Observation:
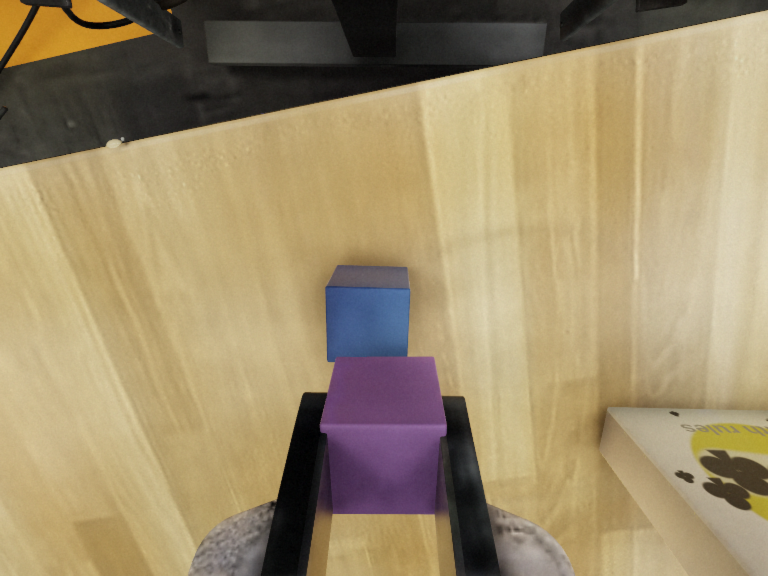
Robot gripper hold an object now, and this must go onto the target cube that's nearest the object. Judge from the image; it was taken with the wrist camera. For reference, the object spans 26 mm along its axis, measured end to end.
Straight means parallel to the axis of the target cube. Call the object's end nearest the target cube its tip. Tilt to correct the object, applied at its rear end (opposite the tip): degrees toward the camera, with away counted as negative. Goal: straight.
4°
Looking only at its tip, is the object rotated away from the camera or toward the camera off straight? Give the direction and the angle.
Toward the camera, 4°
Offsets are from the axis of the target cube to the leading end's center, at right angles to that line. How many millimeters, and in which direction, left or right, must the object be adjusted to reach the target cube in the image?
7 mm, left
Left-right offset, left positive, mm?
-7 mm
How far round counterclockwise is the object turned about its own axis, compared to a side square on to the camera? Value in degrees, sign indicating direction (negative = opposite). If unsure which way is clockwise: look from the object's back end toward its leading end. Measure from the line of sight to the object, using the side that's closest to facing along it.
+2
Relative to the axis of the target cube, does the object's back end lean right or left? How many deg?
right, 1°
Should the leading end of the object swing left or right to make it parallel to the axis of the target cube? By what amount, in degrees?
right, 1°
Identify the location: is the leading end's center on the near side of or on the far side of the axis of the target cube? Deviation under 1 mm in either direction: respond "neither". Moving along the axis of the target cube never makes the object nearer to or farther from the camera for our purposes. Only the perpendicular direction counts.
far side
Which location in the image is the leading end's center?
(385,395)
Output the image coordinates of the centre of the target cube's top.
(367,327)
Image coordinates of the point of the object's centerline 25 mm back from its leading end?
(383,471)
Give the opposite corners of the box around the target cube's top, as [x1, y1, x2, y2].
[324, 285, 411, 366]
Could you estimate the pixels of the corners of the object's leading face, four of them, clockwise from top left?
(335,355), (434,355), (431,432), (341,432)
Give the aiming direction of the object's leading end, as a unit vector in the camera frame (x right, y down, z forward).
[0.02, -0.38, 0.92]
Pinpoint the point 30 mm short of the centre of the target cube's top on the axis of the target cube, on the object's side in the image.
(358,379)
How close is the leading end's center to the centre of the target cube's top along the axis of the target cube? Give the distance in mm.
19 mm
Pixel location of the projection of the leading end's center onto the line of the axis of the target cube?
(362,356)
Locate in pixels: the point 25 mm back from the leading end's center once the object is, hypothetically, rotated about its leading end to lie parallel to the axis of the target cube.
(383,464)
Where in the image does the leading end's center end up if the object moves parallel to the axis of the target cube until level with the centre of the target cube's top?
(386,361)
